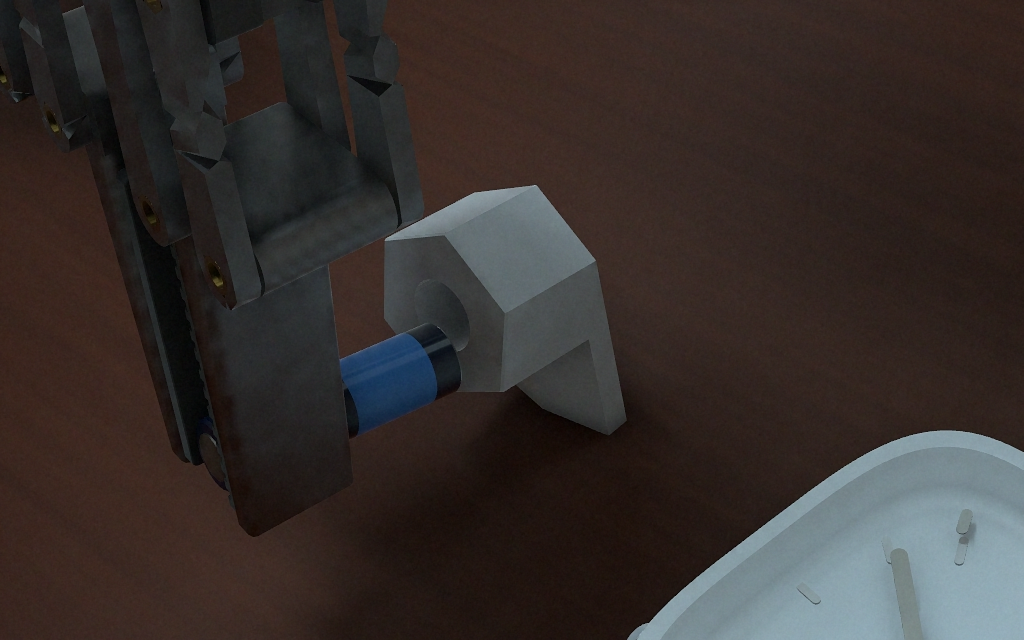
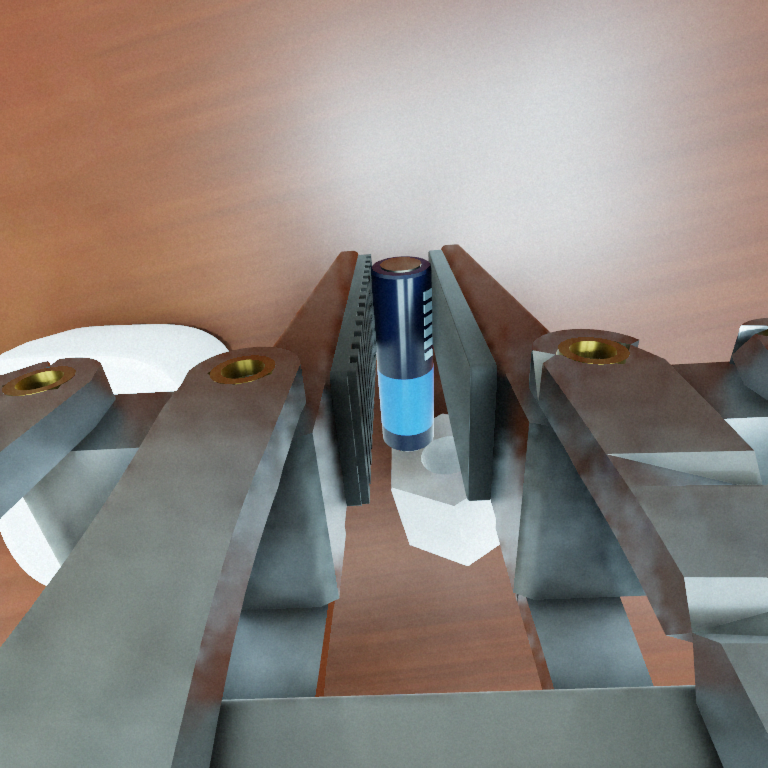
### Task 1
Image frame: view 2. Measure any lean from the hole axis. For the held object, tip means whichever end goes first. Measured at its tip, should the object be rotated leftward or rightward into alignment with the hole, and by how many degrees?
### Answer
Rightward, 10°
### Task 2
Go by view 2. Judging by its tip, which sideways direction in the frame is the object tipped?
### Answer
Left
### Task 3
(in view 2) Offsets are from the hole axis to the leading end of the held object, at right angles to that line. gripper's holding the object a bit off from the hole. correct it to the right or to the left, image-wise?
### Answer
to the right
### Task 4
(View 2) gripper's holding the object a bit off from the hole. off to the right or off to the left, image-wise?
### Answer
to the left
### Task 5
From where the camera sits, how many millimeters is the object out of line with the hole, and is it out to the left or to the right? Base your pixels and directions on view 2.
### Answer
10 mm, to the left
